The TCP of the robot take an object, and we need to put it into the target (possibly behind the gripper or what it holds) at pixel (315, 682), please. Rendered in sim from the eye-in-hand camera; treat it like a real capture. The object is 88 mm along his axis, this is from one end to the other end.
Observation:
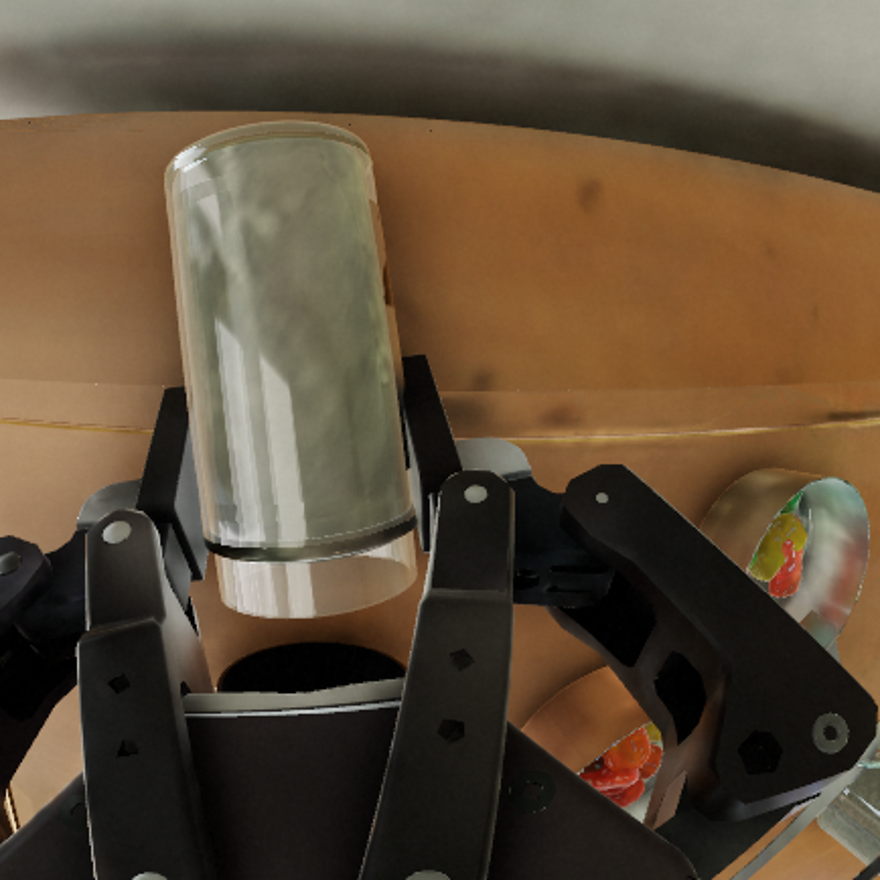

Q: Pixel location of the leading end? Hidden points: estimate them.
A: [318, 582]
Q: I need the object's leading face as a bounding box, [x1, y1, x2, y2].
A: [221, 554, 417, 618]
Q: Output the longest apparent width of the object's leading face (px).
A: 197
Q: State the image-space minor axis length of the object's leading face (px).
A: 60
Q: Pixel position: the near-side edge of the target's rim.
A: [315, 732]
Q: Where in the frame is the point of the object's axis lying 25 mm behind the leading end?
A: [304, 464]
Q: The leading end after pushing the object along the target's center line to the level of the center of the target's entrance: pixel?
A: [319, 696]
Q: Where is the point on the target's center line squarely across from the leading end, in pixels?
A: [313, 571]
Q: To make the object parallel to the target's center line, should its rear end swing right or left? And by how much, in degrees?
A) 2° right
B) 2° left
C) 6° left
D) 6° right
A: D
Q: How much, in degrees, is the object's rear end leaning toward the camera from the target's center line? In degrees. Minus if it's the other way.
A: -3
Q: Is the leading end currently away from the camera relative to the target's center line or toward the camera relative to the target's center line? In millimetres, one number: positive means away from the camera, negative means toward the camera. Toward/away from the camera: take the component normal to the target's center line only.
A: -6.7
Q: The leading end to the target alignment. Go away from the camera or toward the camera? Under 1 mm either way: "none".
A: Away
